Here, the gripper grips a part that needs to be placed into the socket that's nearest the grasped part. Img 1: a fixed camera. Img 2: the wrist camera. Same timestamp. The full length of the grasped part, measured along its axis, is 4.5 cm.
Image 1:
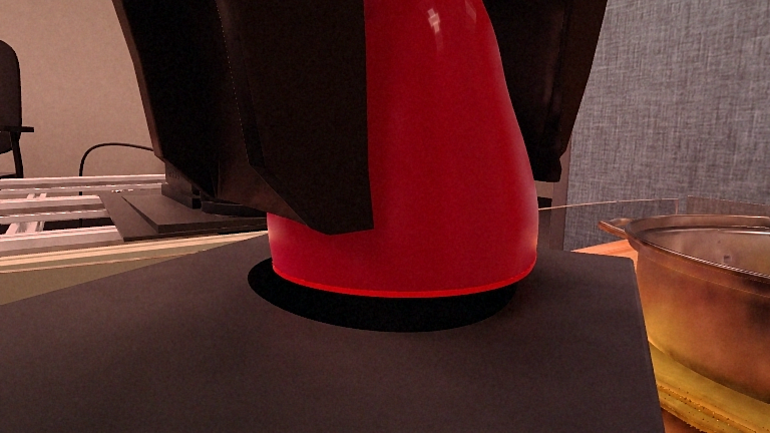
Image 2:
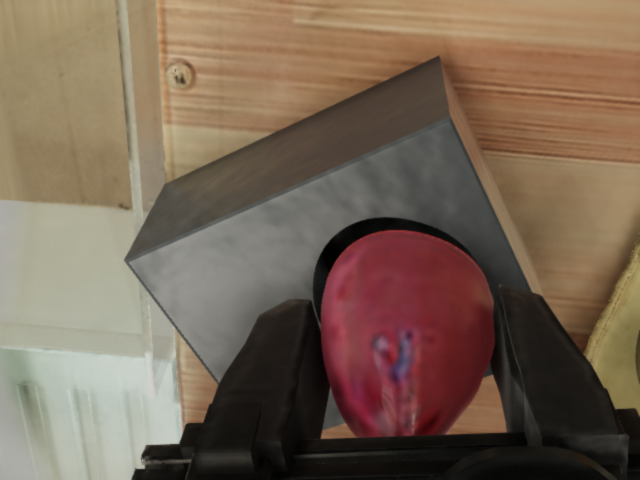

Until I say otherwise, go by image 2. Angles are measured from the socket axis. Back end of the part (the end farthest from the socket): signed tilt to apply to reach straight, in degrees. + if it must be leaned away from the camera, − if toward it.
4°
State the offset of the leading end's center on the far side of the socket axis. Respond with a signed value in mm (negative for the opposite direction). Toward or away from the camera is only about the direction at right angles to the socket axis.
+2
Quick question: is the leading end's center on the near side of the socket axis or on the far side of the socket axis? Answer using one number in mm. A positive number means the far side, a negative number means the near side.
+2
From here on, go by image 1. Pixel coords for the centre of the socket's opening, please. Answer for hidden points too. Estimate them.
(386, 274)
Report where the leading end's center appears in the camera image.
(407, 257)
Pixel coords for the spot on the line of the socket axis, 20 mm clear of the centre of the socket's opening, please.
(388, 143)
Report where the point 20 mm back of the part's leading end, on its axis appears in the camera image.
(402, 125)
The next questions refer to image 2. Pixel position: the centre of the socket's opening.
(393, 293)
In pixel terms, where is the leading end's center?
(401, 307)
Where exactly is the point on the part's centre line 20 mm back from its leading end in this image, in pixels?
(402, 355)
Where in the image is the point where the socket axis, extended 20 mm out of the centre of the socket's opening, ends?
(393, 345)
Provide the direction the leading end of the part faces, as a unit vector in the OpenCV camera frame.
[0.09, -0.46, 0.89]
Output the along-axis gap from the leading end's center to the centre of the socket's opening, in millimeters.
3
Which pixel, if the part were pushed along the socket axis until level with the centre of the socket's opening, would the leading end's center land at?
(401, 301)
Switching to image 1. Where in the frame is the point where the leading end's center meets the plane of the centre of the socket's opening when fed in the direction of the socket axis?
(406, 275)
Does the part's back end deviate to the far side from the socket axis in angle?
yes
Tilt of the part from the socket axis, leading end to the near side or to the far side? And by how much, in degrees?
3 degrees to the near side
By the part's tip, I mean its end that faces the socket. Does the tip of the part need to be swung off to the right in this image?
No.
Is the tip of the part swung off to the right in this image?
Yes.
